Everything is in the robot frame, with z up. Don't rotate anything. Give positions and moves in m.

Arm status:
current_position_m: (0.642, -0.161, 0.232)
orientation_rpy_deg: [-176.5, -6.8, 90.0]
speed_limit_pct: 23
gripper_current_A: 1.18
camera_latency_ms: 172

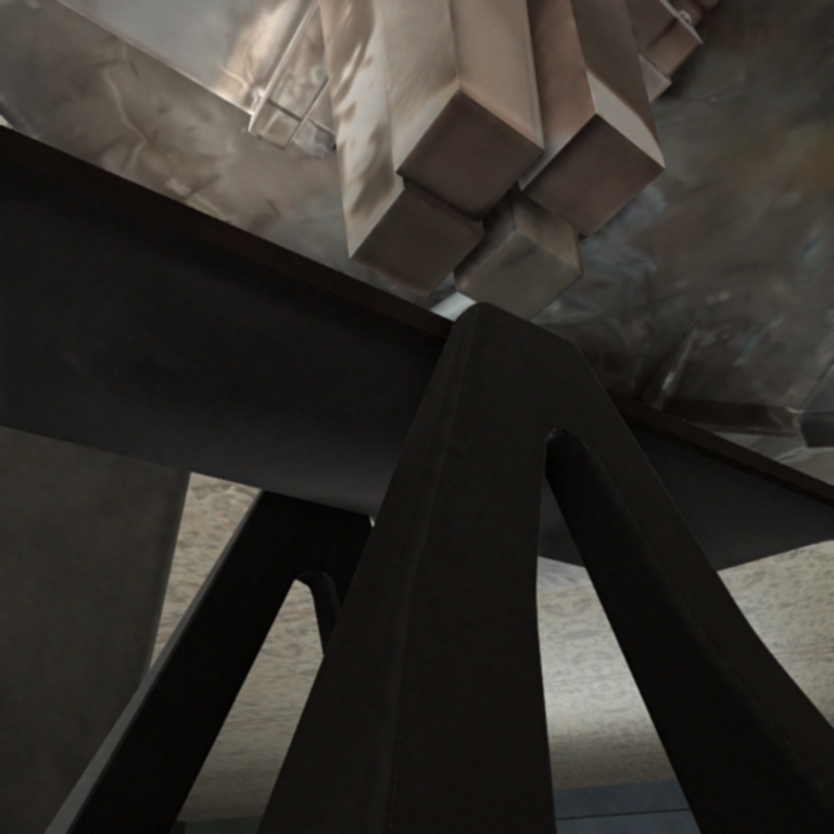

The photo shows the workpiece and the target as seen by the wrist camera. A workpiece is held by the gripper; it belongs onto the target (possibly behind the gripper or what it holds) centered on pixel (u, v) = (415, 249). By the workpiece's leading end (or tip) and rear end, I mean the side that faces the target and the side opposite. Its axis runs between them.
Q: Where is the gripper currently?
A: (0.642, -0.161, 0.232)
